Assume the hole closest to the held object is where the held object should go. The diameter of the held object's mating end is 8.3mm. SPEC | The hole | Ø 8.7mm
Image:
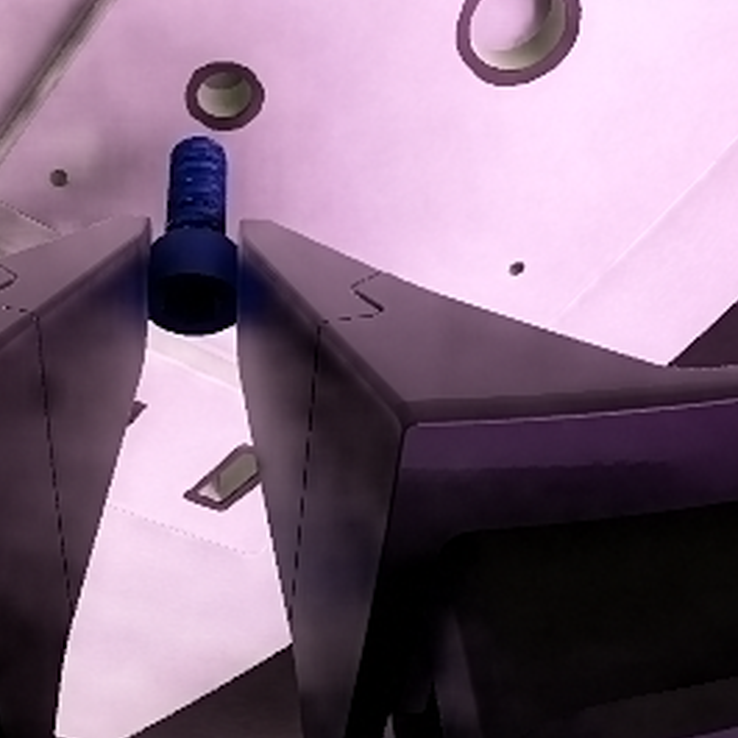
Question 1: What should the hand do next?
Swing the held object's back end 3.7° to the right and 8.0° nearer to the camera, pivoting on its leading end. Shift the held object 4.6 mm to the right and 1.1 mm nearer to the camera. Then push it straight in.
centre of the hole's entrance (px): (224, 96)
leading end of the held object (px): (199, 157)
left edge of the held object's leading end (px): (170, 158)
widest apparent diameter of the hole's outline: 55 px
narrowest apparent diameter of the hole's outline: 47 px
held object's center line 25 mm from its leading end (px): (193, 287)
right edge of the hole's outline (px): (252, 94)
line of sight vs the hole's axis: 30.2°
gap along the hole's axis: 15.3 mm
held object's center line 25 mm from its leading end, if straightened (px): (204, 268)
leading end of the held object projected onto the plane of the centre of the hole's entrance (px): (196, 104)
